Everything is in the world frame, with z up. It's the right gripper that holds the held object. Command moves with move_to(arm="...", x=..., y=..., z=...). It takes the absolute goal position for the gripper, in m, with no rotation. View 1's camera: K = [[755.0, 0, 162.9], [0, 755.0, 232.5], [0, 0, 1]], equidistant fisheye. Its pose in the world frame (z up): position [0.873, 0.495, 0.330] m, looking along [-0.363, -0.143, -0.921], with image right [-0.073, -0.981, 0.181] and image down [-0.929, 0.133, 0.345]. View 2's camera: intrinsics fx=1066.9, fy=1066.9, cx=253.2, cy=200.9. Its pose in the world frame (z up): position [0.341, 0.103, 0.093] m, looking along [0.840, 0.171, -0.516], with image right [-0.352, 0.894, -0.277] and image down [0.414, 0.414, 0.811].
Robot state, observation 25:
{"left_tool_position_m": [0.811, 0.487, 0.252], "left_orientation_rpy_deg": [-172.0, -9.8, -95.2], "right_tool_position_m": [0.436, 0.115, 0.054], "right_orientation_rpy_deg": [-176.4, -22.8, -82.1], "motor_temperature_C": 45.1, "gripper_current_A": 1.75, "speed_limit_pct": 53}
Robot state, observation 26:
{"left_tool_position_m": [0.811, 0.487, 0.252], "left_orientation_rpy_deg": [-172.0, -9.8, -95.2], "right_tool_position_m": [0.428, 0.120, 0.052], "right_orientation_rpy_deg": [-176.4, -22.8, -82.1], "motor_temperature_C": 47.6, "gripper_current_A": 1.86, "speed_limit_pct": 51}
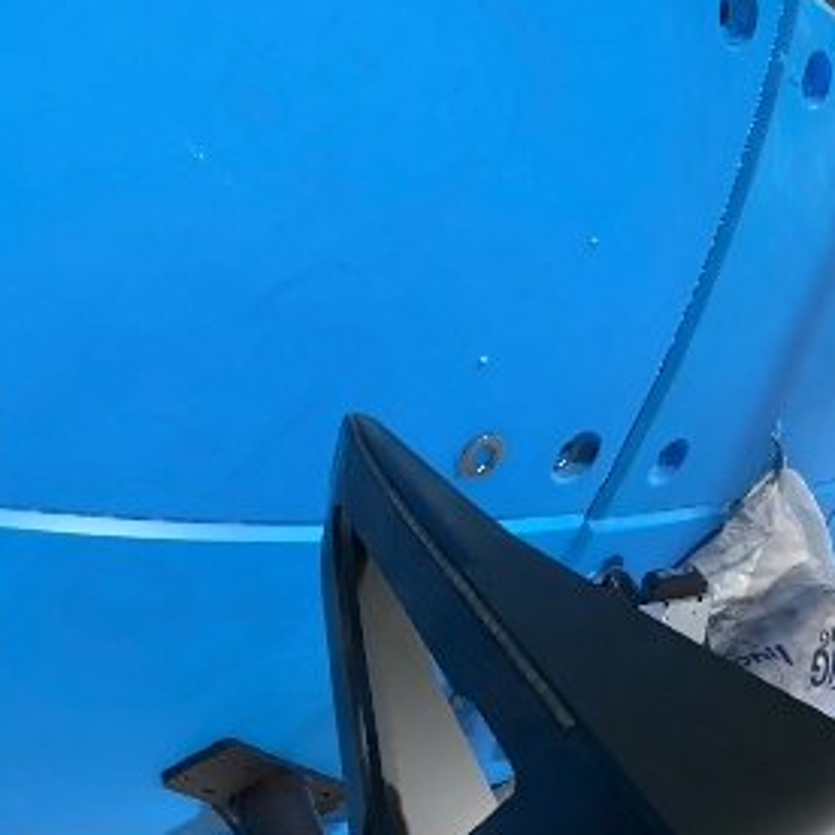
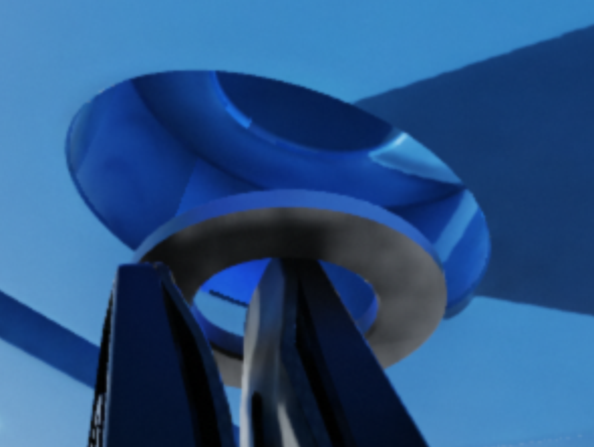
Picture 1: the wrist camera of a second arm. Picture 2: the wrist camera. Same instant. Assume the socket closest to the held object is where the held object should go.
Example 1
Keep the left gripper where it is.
move_to(arm="left", x=0.811, y=0.487, z=0.252)
